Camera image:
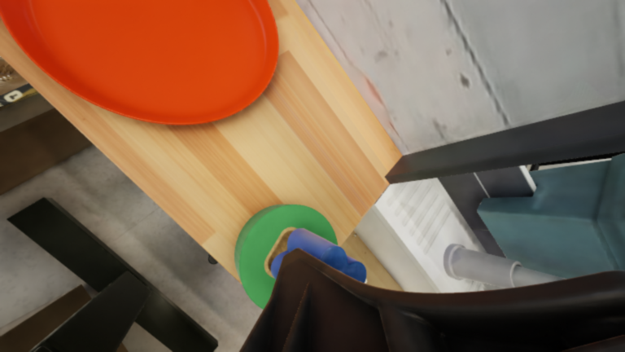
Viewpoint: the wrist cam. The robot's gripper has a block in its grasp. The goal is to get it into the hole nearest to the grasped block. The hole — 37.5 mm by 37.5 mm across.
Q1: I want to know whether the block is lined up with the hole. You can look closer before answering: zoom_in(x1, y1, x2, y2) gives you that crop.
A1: zoom_in(200, 190, 360, 350)
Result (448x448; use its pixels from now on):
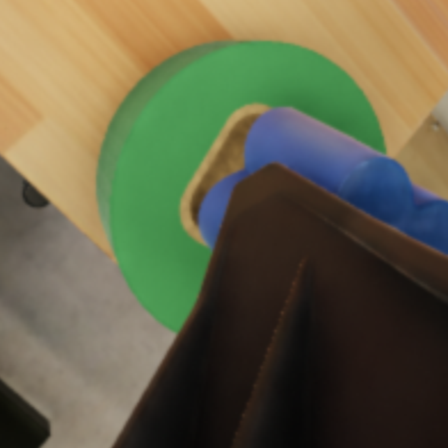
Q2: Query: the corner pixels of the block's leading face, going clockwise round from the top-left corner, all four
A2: (273, 91), (371, 164), (295, 294), (181, 230)
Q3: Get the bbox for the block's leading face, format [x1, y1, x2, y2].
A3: [181, 91, 371, 294]
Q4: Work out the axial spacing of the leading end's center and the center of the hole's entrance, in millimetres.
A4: 36.4 mm
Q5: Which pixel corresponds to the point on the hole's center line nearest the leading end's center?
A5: (317, 222)
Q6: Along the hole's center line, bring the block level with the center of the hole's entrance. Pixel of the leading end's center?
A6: (236, 165)
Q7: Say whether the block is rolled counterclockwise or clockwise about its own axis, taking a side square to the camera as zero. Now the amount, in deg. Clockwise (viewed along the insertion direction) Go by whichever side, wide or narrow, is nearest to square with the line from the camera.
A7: counterclockwise, 4 degrees
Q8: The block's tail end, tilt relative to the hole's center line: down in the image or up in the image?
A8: down
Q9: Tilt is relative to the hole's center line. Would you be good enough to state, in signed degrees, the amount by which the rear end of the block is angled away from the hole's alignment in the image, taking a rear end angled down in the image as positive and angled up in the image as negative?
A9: +8°
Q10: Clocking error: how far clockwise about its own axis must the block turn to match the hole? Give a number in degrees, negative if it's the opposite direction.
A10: -2
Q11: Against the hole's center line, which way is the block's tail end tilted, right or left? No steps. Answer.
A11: right
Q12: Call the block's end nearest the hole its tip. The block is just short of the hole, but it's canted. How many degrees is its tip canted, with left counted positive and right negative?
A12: +4°
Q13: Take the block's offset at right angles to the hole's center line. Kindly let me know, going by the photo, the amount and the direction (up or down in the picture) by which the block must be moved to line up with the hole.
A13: Down, 7.4 mm
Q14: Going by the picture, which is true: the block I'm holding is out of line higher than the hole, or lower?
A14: higher
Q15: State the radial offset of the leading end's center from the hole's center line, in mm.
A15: 11.5 mm
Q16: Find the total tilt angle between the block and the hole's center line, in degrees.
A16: 9 degrees
